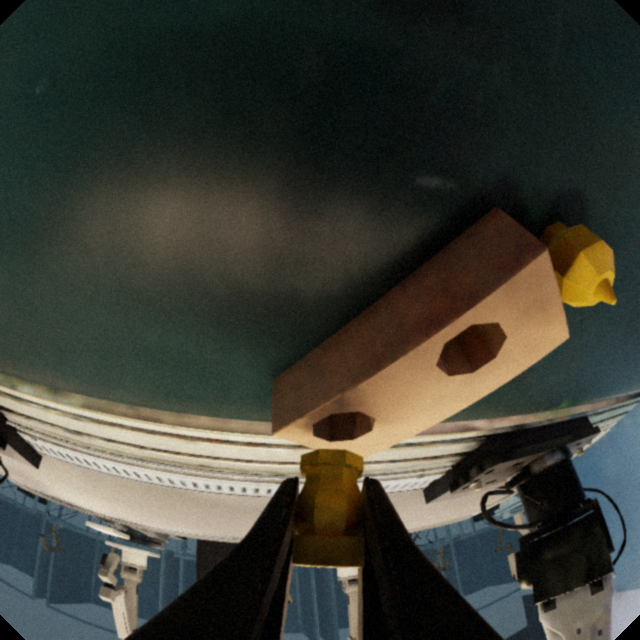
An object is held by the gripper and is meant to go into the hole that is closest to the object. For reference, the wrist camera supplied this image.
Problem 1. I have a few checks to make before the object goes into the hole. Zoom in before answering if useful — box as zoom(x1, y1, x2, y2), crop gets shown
zoom(210, 390, 430, 610)
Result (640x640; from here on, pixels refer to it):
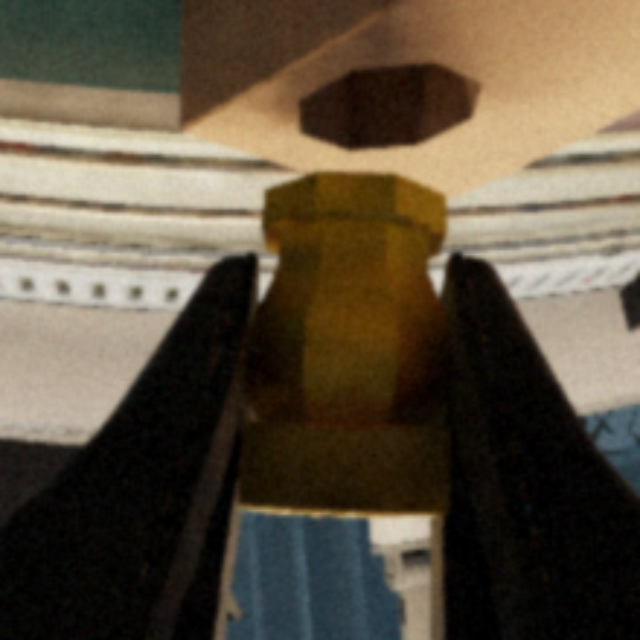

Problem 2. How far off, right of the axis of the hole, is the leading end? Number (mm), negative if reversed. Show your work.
Leading end at [354, 204], hole at [389, 110]
Gap along the axis ≈ 12.9 mm
Pushed straight in, it lands at [344, 108]
Its miss has a component of 44.4 px left
Scale that way ≈ 8.16 px/mm
Offset = 44.4 / 8.16 = 5.4 mm
Final answer: -5.4

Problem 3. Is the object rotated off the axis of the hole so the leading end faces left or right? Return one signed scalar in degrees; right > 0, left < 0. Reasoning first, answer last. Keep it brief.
Leading end at [354, 204]
30 mm back along its center line: [344, 461]
If it were straight, that would be at [382, 460]
The difference has a component of 38.2 px left
At about 9.99 px/mm, that's 38.2 / 9.99 = 3.8 mm
Its back end leans asin(3.8 / 30) = 7° that way, so its leading end points right
Final answer: 7

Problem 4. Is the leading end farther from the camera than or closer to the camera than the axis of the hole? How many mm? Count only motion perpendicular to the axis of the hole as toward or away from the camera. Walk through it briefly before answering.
Leading end at [354, 204], hole at [389, 110]
Gap along the axis ≈ 12.9 mm
Pushed straight in, it lands at [344, 108]
Its miss has a component of 8.1 px closer to the camera
Scale that way ≈ 3.64 px/mm
Offset = 8.1 / 3.64 = 2.2 mm
Final answer: 2.2 mm closer

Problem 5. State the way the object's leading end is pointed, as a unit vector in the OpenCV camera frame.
[0.05, -0.67, 0.74]

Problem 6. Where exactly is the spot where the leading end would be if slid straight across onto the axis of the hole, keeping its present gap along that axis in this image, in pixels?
[402, 205]

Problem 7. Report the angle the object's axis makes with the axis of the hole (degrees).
7
